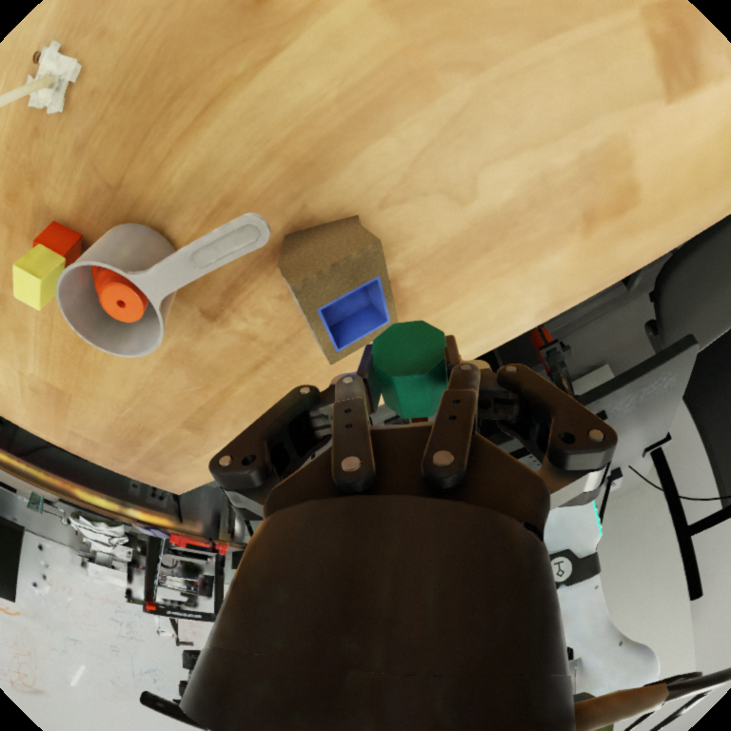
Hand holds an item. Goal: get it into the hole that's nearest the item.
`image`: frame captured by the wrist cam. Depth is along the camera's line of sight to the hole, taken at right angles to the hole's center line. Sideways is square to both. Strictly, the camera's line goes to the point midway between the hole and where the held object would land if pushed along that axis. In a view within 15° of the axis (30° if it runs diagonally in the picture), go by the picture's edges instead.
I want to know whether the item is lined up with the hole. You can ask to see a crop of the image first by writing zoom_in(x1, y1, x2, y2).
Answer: zoom_in(290, 220, 490, 420)
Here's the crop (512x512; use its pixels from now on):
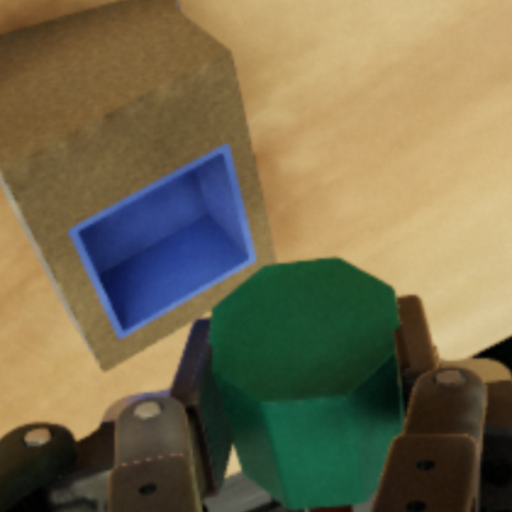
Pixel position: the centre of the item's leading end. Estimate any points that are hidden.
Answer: [253, 344]
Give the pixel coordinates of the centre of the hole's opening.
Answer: [170, 246]
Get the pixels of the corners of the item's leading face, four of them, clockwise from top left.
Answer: [204, 310], [268, 259], [294, 373], [239, 421]
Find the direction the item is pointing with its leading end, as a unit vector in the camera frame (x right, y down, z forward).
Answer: [-0.64, -0.47, 0.61]
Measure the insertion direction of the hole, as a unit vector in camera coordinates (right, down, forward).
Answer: [-0.48, -0.66, 0.58]
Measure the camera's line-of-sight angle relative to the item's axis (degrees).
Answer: 55°
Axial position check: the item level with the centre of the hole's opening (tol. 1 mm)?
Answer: no
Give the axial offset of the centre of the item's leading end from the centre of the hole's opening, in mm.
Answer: 37.8 mm
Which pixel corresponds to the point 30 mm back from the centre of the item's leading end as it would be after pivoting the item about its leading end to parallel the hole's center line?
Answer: [329, 439]
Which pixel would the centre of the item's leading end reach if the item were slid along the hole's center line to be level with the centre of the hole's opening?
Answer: [174, 247]
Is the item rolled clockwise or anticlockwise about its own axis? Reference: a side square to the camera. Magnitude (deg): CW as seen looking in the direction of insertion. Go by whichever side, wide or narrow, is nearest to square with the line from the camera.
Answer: clockwise, 27°
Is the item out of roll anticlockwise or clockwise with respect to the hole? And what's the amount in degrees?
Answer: clockwise, 3°
